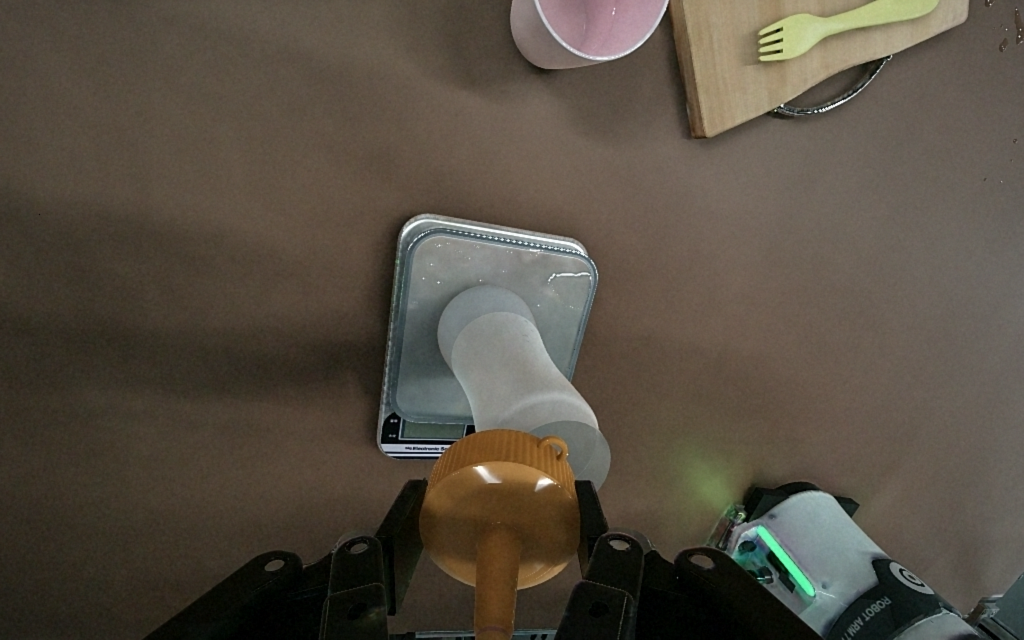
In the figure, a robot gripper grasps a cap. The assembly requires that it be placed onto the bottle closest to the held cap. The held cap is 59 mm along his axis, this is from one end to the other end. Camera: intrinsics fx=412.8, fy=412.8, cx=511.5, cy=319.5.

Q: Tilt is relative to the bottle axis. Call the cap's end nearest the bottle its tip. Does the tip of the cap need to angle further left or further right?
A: Further left

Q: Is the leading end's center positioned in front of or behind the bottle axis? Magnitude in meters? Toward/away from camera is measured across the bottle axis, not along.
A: In front, 0.0086 m

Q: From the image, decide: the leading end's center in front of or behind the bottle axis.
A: In front

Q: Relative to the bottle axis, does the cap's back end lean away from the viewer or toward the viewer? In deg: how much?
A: Toward, 7.0 deg

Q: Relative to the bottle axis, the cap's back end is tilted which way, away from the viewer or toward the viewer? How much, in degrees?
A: Toward, 7.0 deg
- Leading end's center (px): (502, 491)
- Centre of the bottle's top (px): (544, 450)
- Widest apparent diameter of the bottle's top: 118 px
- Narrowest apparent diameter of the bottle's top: 92 px
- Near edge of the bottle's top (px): (528, 404)
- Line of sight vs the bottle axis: 42.2 deg
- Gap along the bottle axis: 0.0207 m
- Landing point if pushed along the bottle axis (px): (491, 455)
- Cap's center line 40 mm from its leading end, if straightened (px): (533, 597)
